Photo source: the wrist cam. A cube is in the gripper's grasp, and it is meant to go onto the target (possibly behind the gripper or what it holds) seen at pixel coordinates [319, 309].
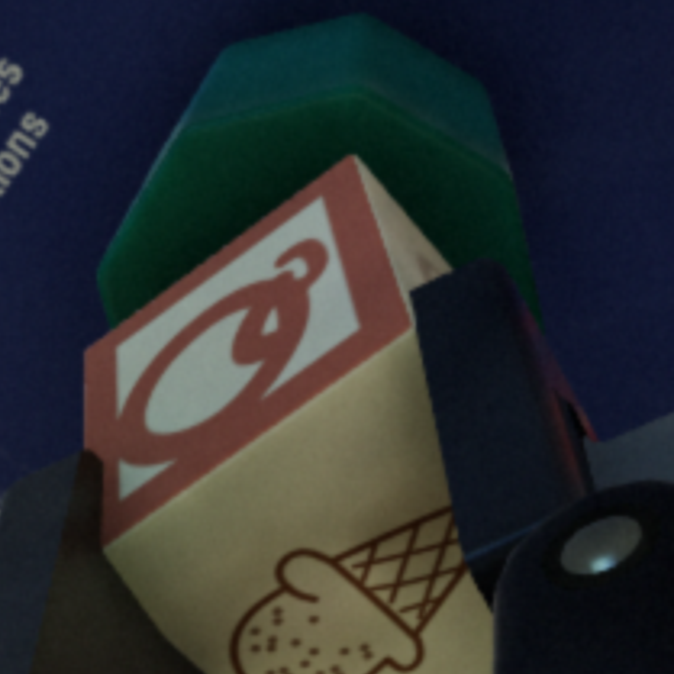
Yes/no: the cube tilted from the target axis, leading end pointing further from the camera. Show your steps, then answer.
Leading end at (325, 370)
20 mm back along its center line: (358, 509)
If it were straight, that would be at (318, 468)
The difference has a component of 40.8 px further from the camera
At about 12.09 px/mm, that's 40.8 / 12.09 = 3.4 mm
Its tail end leans asin(3.4 / 20) = 10° that way, so its leading end points nearer to the camera
So: no
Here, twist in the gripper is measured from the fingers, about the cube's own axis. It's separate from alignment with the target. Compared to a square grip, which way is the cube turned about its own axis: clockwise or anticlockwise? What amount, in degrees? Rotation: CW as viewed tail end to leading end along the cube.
anticlockwise, 11°
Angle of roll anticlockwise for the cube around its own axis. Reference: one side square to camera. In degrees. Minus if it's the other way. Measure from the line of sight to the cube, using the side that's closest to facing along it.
25
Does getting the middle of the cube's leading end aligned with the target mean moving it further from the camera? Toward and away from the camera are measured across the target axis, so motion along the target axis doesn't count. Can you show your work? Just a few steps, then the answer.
Leading end at (325, 370), target at (319, 309)
Gap along the axis ≈ 4.1 mm
Pushed straight on, it lands at (326, 353)
Its miss has a component of 43.1 px further from the camera
Scale that way ≈ 10.52 px/mm
Offset = 43.1 / 10.52 = 4.1 mm
So: no
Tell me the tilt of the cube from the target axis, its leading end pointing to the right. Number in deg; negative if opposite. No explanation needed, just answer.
-10
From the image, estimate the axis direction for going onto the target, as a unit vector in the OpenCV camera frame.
[0.02, -0.25, 0.97]
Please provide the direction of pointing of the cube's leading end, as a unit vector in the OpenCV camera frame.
[-0.14, -0.42, 0.90]
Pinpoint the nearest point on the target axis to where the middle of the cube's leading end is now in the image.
(318, 325)
